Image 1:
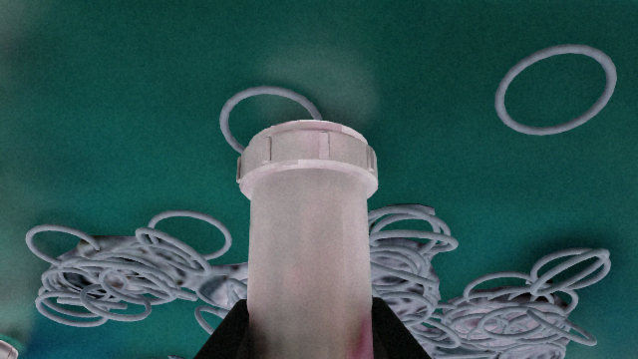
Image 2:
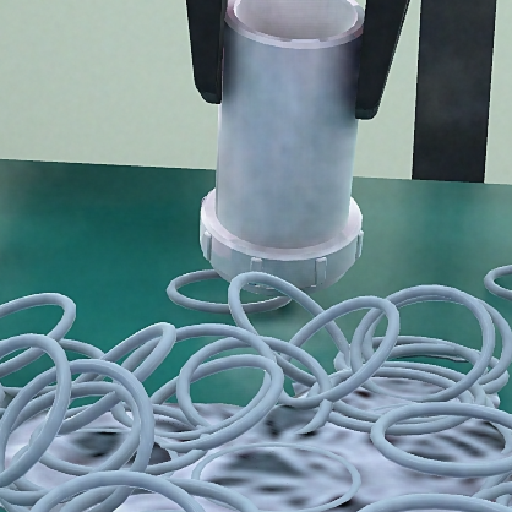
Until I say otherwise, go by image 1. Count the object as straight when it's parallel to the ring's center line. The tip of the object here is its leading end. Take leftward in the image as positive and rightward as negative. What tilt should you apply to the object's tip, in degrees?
-5°
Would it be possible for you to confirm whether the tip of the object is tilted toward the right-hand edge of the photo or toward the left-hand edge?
It is tilted toward the left-hand edge.
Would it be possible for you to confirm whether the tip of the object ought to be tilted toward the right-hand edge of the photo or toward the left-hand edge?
It ought to be tilted toward the right-hand edge.
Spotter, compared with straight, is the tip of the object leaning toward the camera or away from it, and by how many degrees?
Toward the camera, 18°
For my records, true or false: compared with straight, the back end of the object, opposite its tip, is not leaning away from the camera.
False
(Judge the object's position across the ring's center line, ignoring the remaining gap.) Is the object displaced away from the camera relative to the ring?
No
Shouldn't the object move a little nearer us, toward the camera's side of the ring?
No
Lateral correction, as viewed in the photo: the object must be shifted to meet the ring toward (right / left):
Left
